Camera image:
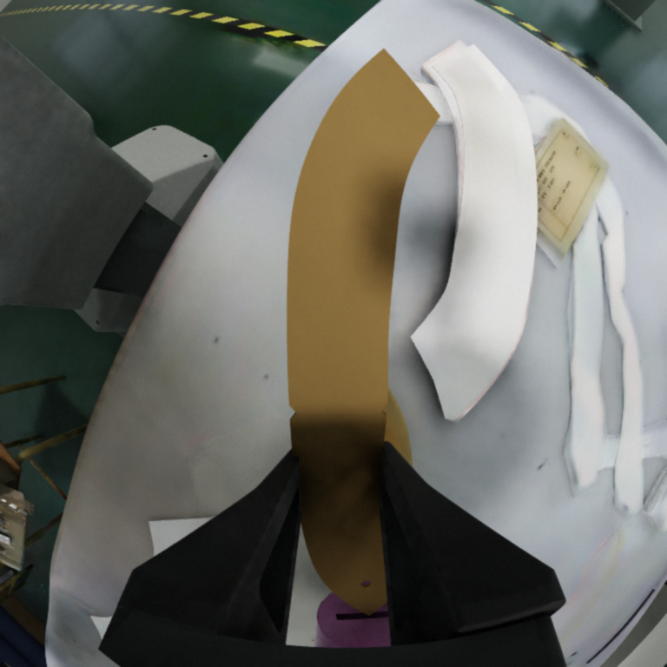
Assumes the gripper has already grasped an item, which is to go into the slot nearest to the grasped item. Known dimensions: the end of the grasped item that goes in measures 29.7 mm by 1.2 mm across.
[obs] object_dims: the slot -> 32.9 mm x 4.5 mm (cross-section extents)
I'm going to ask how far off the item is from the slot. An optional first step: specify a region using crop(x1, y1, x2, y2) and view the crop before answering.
crop(280, 457, 490, 667)
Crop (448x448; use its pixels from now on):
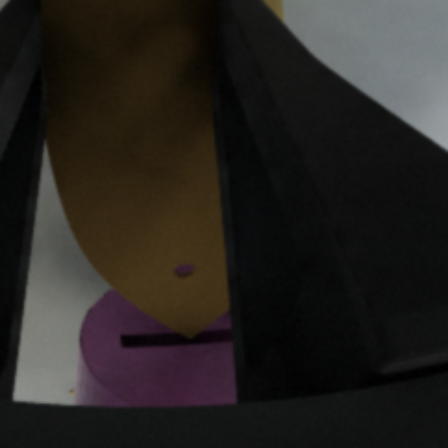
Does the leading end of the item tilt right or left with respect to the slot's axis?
Right
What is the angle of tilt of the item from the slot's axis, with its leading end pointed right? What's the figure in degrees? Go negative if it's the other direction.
+2.4
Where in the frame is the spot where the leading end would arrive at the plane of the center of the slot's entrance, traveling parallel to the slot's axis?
(188, 346)
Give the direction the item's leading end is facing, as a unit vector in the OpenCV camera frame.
[0.00, 0.98, 0.18]
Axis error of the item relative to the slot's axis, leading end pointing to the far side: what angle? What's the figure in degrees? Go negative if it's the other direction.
+11.1
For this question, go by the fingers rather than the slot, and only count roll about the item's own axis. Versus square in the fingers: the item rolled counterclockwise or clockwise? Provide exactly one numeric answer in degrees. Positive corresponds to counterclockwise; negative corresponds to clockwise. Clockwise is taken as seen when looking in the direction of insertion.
+7.1
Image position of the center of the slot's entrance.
(190, 338)
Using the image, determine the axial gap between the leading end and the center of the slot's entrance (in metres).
0.003
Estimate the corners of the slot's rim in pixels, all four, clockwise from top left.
(119, 334), (254, 326), (259, 338), (121, 347)
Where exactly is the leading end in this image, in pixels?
(190, 337)
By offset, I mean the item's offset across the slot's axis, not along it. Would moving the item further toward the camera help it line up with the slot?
No
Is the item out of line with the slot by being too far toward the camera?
Yes
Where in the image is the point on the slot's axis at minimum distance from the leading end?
(192, 329)
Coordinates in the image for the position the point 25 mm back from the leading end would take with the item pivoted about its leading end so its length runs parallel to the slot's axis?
(205, 266)
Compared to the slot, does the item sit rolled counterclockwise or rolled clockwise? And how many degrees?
0.7° counterclockwise
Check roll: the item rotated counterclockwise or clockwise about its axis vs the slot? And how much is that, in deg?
0.7° counterclockwise
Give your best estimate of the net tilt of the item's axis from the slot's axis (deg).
11.3
